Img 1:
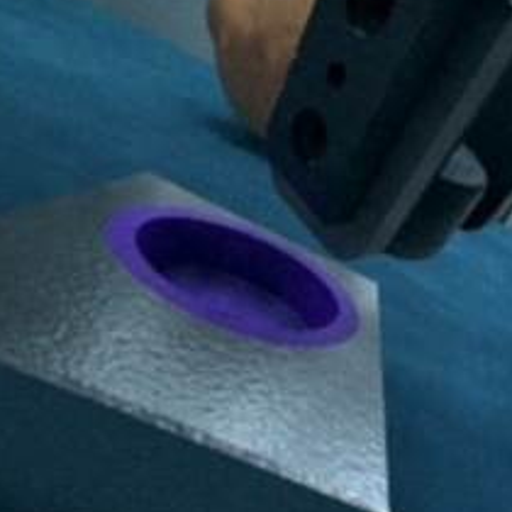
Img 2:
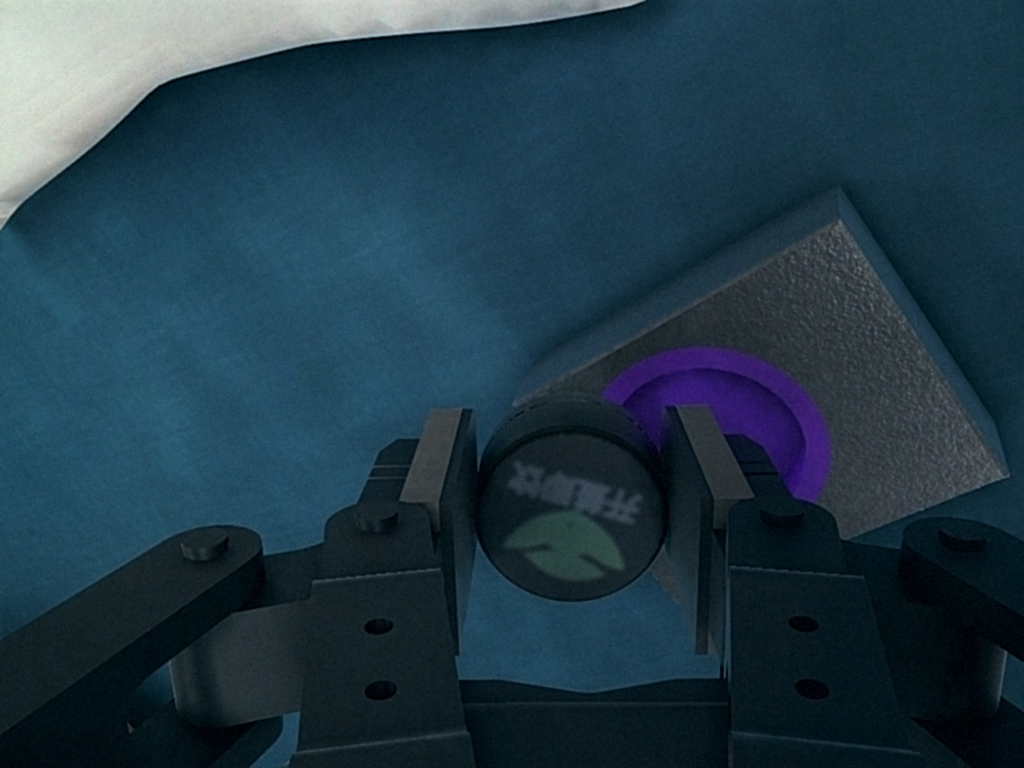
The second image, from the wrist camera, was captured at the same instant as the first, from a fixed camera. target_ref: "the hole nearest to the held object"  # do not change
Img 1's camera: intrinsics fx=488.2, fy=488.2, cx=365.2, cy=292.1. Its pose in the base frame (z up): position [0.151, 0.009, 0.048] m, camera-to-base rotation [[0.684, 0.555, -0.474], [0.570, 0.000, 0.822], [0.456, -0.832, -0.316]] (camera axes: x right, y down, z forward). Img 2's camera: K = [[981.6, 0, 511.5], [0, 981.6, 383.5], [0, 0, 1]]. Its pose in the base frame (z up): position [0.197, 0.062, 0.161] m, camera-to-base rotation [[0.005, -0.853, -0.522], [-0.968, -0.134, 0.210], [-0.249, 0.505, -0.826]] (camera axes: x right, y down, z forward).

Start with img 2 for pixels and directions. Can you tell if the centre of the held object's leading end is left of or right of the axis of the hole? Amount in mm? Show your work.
Leading end at (570, 477), hole at (705, 452)
Gap along the axis ≈ 16.5 mm
Pushed straight in, it lands at (589, 423)
Its miss has a component of 119.9 px left
Scale that way ≈ 5.73 px/mm
Offset = 119.9 / 5.73 = 20.9 mm
Answer: left, 20.9 mm
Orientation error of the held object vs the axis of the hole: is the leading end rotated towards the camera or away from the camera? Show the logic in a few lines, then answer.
If it were straight, the held object would be seen about 38° from end-on
It's seen about 24° from end-on
Its back end leans 38 - 24 = 14° towards the camera, so its leading end points away from the camera
Answer: away
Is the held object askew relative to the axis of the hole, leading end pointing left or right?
left
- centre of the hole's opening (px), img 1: (245, 268)
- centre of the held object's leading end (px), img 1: (373, 204)
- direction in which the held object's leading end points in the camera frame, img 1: [-0.48, 0.68, 0.56]
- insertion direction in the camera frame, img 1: [-0.46, 0.83, 0.32]
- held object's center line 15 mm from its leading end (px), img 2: (570, 519)
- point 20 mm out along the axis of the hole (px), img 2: (694, 523)
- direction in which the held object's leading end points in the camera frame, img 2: [0.05, -0.33, 0.94]
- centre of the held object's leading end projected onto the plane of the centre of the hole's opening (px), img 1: (334, 279)
